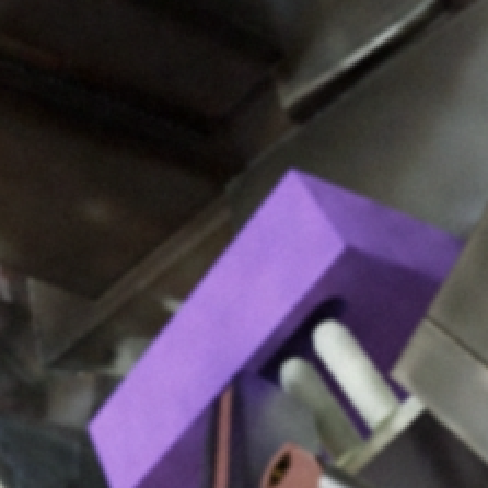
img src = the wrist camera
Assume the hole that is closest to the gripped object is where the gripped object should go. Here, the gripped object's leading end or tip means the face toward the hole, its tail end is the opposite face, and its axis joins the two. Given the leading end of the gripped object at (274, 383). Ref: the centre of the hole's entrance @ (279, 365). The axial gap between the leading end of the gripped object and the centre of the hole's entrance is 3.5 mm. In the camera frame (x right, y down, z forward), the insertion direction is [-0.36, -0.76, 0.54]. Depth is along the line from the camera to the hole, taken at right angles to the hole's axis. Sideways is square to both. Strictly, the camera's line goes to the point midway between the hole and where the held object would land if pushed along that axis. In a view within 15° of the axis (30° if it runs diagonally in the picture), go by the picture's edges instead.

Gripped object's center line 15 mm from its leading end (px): (305, 430)
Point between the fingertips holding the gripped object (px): (261, 413)
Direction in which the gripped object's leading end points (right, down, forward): [-0.45, -0.76, 0.48]
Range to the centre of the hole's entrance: 21.8 cm
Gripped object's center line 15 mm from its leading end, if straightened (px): (300, 431)
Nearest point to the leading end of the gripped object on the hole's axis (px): (285, 376)
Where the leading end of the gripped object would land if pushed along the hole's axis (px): (268, 372)
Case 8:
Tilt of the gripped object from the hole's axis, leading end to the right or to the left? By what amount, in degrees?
4° left
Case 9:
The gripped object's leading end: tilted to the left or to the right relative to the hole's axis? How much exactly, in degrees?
4° left
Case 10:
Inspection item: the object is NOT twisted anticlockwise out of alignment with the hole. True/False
True
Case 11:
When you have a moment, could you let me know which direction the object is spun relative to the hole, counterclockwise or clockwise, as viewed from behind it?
Clockwise
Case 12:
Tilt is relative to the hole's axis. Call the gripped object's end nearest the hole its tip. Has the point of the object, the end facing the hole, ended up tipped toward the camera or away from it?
Toward the camera
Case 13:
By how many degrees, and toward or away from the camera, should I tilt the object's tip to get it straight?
5 degrees, away from the camera.
